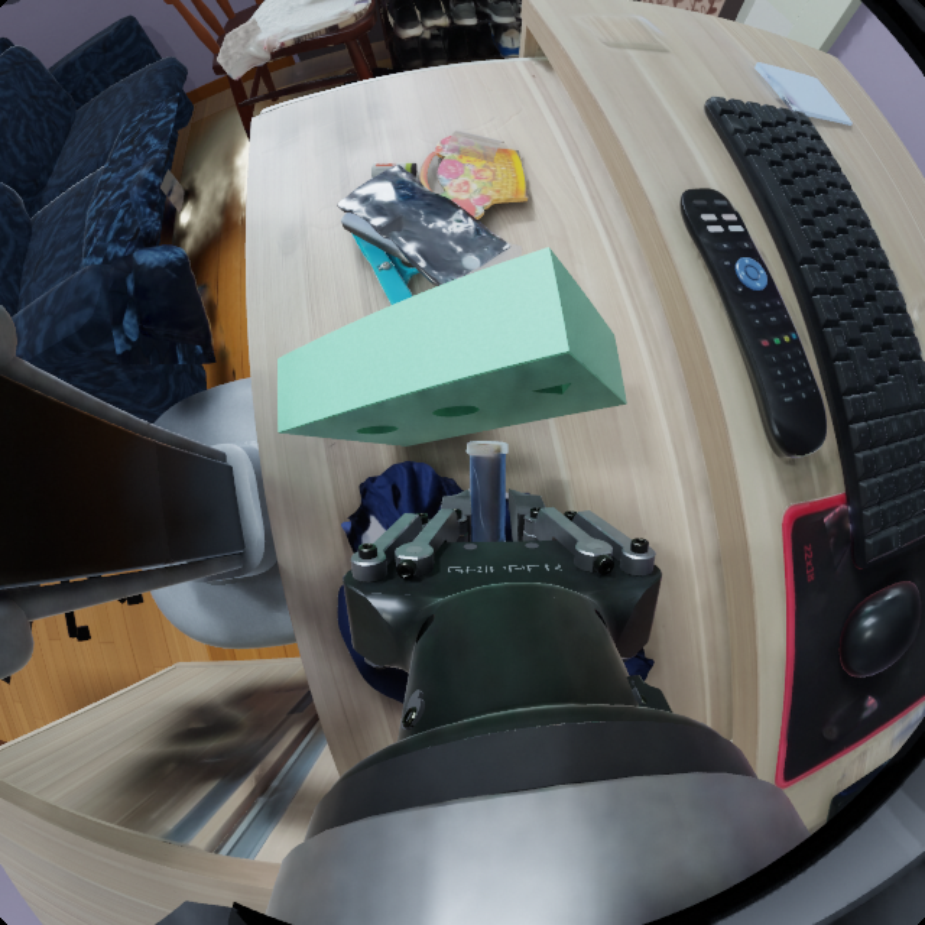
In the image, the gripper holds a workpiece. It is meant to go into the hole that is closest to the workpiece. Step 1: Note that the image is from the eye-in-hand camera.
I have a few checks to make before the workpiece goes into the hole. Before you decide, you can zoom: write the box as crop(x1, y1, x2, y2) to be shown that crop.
crop(380, 330, 620, 570)
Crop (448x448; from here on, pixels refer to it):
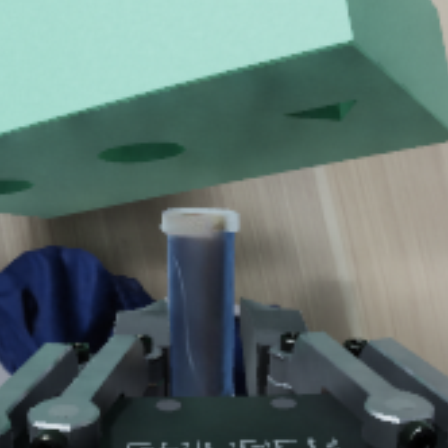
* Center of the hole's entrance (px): [141, 153]
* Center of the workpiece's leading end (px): [199, 210]
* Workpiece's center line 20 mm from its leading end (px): [198, 284]
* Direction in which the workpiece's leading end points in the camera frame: [0.01, -0.99, -0.11]
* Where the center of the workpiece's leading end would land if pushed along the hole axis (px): [193, 151]
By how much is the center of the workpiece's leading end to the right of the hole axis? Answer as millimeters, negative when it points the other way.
14
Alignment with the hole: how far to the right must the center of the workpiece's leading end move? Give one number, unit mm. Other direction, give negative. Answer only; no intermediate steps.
-14
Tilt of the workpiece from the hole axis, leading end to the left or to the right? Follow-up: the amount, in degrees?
7° right
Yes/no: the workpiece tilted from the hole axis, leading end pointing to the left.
No
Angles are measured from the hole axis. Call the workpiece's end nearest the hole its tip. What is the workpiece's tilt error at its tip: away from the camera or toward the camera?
The tip is off by 12° toward the camera.
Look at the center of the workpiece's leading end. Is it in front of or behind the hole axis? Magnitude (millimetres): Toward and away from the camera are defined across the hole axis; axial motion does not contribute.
Unclear from this view: probably between 6 mm in front and 8 mm behind. I'd look again from closer, or from another side.
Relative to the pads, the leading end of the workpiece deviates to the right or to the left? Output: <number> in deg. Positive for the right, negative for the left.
1
